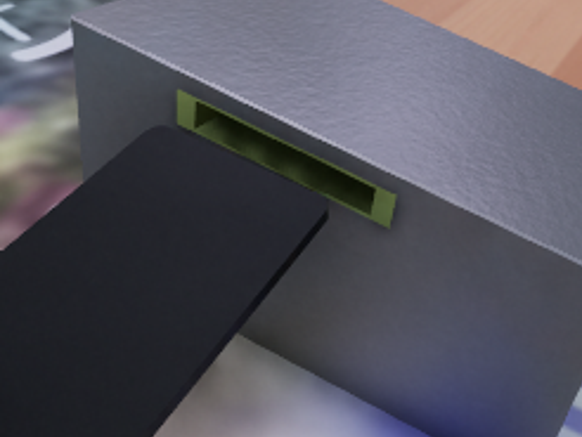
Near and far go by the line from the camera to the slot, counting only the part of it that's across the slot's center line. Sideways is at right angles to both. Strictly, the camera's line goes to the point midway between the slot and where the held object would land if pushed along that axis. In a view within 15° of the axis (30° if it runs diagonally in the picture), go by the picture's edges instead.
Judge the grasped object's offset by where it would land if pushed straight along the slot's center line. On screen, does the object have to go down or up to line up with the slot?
Down
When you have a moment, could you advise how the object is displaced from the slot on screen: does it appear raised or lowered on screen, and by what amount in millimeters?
Raised, 2.0 mm
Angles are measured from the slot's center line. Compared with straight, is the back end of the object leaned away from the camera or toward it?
Away from the camera
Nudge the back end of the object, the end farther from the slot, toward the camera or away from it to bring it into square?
Toward the camera
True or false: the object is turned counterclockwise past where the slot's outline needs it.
True
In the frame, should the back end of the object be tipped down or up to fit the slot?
up
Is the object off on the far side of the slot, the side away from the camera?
No
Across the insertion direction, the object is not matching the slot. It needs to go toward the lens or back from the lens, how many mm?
Back from the lens, 3.3 mm.
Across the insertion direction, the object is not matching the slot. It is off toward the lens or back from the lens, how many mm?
Toward the lens, 3.3 mm.
